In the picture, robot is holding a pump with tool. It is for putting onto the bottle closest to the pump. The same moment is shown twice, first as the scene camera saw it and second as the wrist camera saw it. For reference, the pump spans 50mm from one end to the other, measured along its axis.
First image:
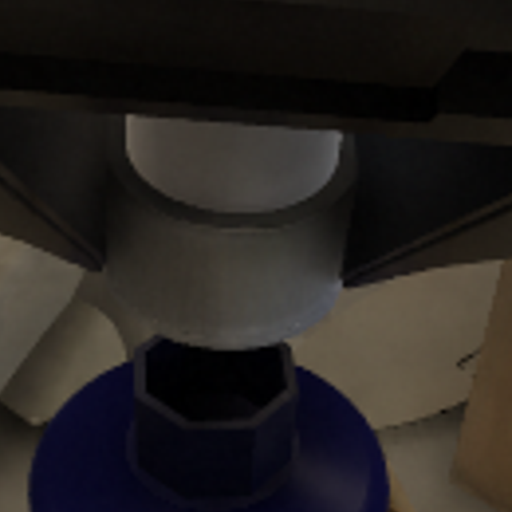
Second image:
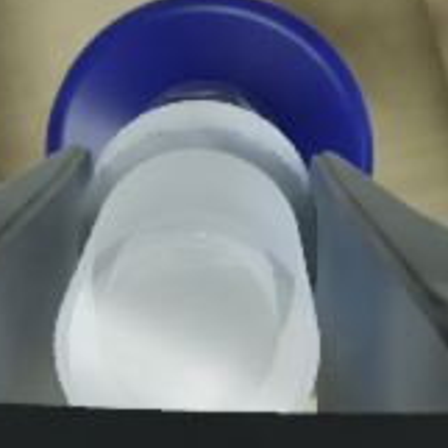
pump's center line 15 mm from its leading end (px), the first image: [232, 157]
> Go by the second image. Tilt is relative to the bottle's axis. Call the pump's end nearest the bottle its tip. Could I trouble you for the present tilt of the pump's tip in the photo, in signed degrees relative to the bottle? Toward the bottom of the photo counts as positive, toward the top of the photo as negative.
-5°
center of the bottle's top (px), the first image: [215, 369]
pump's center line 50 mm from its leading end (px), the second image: [186, 355]
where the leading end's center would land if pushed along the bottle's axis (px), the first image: [219, 385]
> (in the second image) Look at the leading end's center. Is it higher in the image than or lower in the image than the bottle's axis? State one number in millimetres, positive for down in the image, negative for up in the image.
+2.9
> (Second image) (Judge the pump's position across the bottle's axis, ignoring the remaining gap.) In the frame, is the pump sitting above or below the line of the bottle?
Below
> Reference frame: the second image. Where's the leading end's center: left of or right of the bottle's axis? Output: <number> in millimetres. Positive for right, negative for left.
+0.5
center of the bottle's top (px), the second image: [202, 172]
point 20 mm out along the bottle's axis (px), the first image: [219, 246]
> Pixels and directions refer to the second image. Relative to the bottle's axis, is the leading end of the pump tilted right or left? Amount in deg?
left, 1°
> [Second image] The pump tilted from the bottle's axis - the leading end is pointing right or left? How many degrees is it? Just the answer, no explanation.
left, 1°
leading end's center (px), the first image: [224, 261]
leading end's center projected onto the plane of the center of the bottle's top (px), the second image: [206, 193]
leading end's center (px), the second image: [200, 214]
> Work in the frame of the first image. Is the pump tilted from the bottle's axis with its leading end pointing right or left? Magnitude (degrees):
left, 1°
